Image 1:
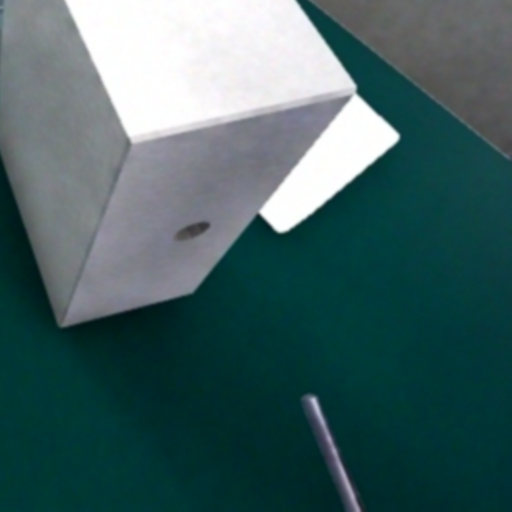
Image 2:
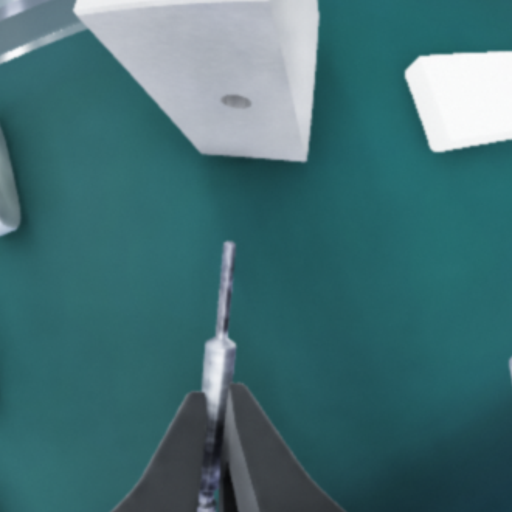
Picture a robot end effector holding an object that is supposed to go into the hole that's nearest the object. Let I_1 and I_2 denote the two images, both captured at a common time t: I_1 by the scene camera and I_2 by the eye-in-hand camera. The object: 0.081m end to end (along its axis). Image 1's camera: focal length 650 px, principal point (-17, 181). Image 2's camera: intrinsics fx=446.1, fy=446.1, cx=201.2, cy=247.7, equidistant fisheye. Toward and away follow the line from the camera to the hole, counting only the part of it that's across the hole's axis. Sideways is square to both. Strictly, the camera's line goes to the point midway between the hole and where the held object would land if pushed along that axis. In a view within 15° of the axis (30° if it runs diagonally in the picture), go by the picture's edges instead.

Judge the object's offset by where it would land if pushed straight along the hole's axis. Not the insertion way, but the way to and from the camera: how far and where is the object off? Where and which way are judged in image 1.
0.9 mm too close to the camera
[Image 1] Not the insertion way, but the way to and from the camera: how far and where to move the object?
0.9 mm farther from the camera
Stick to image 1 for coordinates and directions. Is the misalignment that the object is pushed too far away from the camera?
No
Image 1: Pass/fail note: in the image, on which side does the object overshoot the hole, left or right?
Right
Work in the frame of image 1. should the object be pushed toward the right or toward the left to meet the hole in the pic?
toward the left
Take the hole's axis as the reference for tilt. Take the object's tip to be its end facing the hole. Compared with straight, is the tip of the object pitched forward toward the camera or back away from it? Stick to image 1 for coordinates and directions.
The tip is pitched forward toward the camera.
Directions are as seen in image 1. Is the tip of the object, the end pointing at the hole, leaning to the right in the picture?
Yes
